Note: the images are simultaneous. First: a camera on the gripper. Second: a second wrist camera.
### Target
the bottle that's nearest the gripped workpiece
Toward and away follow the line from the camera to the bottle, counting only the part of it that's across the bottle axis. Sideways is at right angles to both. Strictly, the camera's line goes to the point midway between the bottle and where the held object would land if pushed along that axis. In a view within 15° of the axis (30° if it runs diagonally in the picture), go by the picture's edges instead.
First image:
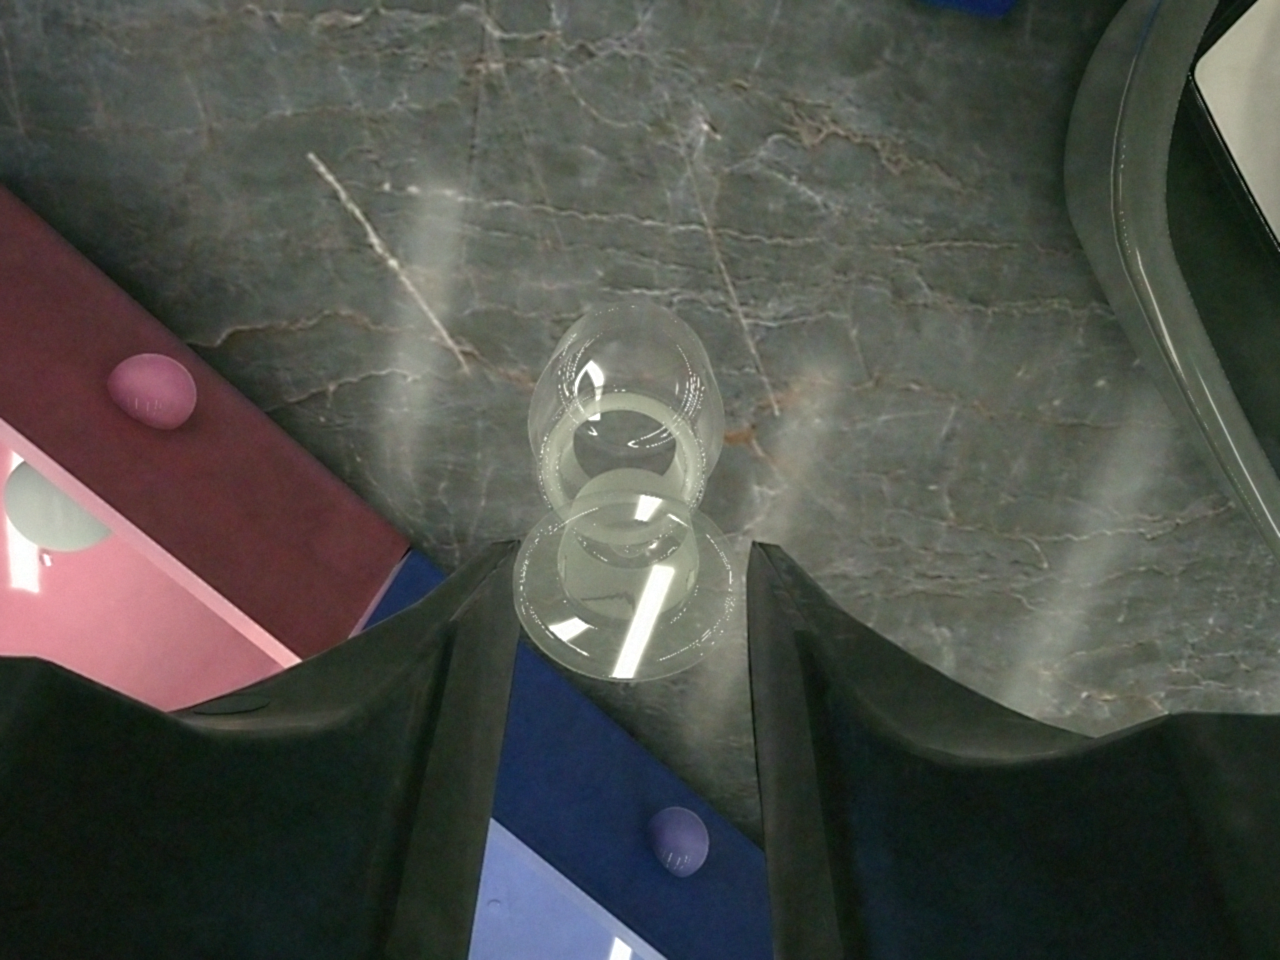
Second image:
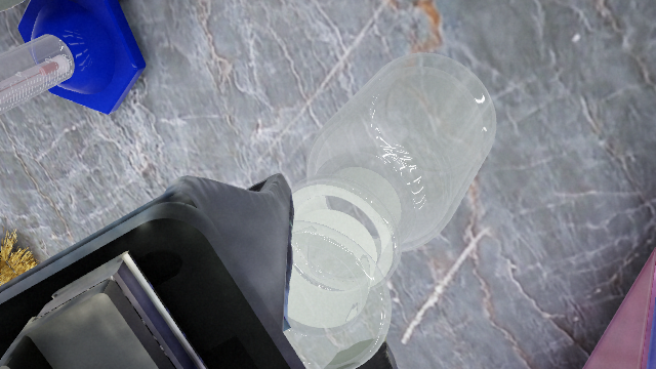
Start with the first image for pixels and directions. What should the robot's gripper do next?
Swing the gripped workpiece's back end 10° nearer to the camera, pivoting on its leading end. Move the gripped workpiece 2.2 mm to the left and 5.9 mm nearer to the camera. Then guide it straight in.

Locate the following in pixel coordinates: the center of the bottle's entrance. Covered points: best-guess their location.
(622, 470)

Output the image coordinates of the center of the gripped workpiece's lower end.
(629, 520)

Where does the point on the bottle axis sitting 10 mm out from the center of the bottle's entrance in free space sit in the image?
(620, 487)

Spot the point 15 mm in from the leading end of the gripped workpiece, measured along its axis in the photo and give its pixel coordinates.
(628, 566)

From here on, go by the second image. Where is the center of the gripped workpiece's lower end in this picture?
(331, 251)

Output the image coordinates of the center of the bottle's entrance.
(334, 239)

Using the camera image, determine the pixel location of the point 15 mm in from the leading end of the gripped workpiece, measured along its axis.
(313, 284)

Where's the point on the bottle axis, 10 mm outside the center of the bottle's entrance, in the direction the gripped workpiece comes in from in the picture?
(318, 260)

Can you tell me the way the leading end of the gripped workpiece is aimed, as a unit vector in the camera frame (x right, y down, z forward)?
[0.27, -0.41, 0.87]

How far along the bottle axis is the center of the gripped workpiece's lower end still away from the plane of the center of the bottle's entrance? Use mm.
11.2 mm

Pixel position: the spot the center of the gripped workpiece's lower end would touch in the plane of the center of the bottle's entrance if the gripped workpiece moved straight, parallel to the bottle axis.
(349, 227)

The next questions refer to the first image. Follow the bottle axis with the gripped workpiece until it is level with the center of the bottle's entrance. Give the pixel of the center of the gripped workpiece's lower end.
(631, 499)

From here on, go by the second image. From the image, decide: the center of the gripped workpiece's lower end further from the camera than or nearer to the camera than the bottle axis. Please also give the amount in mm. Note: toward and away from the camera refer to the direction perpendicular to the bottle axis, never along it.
6.1 mm nearer

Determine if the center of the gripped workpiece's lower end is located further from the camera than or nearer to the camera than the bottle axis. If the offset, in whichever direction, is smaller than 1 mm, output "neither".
nearer

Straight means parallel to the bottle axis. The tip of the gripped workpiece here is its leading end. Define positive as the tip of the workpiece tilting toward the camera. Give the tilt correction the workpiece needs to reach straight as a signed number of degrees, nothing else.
9

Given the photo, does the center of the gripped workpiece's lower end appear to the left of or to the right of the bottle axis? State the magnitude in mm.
1.2 mm right

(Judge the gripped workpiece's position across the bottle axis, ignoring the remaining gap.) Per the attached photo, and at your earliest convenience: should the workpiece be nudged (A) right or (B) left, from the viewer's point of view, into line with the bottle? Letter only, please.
B
